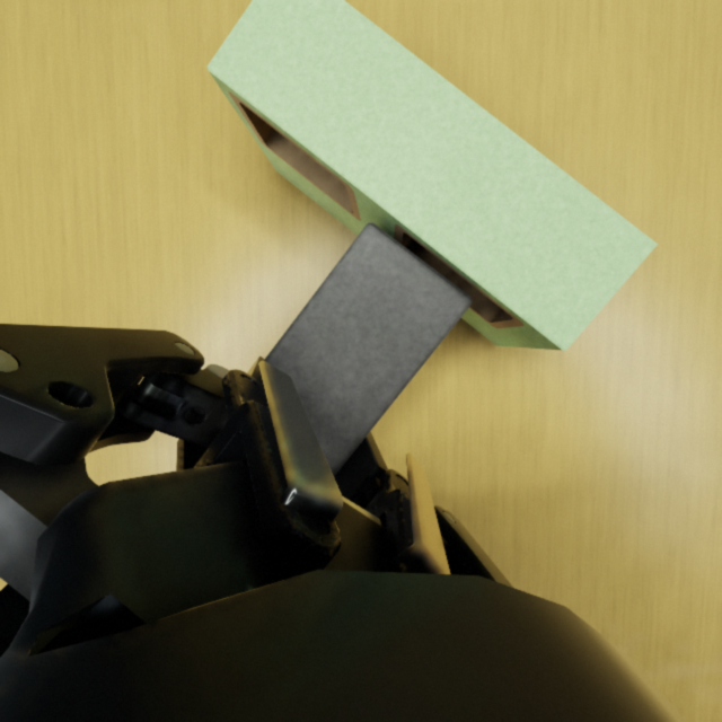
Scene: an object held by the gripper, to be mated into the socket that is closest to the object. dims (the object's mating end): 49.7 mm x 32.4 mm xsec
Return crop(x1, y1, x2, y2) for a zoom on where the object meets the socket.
crop(210, 150, 550, 490)
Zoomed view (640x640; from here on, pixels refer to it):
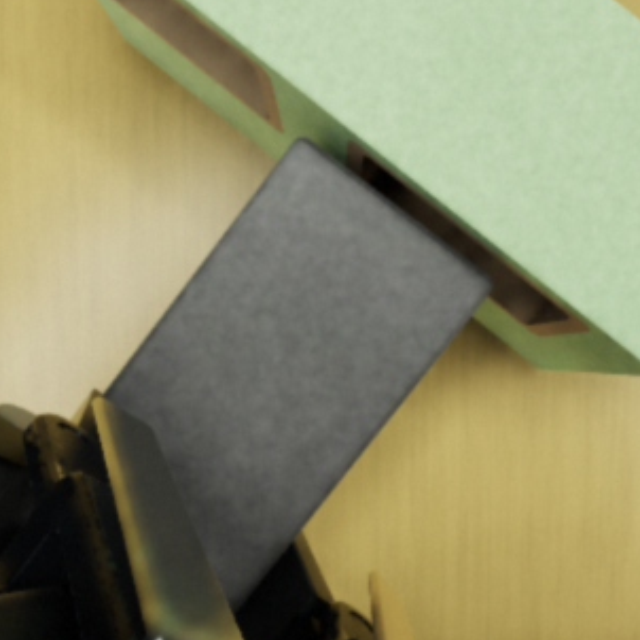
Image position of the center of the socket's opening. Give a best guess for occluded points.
[453, 248]
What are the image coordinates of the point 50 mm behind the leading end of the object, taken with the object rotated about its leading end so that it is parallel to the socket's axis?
[251, 398]
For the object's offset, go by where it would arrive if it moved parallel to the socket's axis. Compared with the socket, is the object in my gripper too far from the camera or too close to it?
It's too far from the camera.
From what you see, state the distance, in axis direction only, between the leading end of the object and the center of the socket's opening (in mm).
2.5 mm
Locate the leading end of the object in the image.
[393, 220]
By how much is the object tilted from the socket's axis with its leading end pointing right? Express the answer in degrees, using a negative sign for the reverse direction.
-1
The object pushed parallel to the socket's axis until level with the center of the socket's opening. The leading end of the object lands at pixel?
[400, 211]
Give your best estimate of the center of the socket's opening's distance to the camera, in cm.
15.7 cm
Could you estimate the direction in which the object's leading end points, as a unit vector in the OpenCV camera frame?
[0.61, -0.79, -0.08]
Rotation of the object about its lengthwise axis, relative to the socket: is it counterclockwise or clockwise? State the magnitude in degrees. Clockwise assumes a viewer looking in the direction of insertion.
0°
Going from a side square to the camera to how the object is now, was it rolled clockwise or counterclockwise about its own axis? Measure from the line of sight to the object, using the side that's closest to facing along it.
Counterclockwise
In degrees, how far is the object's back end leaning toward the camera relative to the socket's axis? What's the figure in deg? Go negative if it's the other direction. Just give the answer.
1
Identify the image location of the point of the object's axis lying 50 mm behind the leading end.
[254, 401]
